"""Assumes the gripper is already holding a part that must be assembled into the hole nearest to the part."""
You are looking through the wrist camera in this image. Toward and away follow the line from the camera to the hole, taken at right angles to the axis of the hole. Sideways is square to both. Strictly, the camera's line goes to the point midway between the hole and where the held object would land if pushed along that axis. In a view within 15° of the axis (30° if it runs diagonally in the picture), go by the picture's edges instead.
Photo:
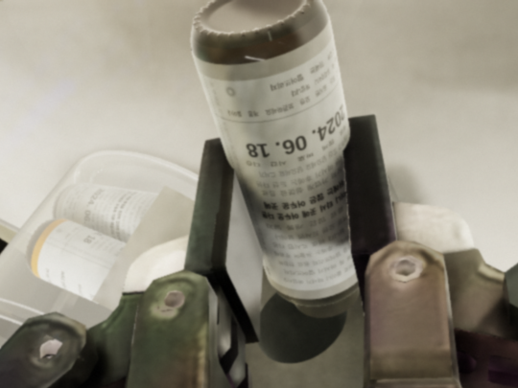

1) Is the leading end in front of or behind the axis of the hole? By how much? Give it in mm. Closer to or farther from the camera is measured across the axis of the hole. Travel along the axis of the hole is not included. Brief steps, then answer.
Leading end at (326,291), hole at (300,318)
Gap along the axis ≈ 11.9 mm
Pushed straight in, it lands at (343,318)
Its miss has a component of 24.3 px toward the viewer
Scale that way ≈ 3.05 px/mm
Offset = 24.3 / 3.05 = 8.0 mm
Answer: In front, 8.0 mm

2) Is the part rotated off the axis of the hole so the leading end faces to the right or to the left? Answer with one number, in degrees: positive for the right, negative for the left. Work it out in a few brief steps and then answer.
Leading end at (326,291)
50 mm back along its center line: (279,110)
If it were straight, that would be at (227,138)
The difference has a component of 59.2 px to the right
At about 5.4 px/mm, that's 59.2 / 5.4 = 11.0 mm
Its tail end leans asin(11.0 / 50) = 13° that way, so its leading end points to the left
Answer: -13

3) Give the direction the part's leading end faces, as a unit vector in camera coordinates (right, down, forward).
[0.20, 0.74, 0.65]
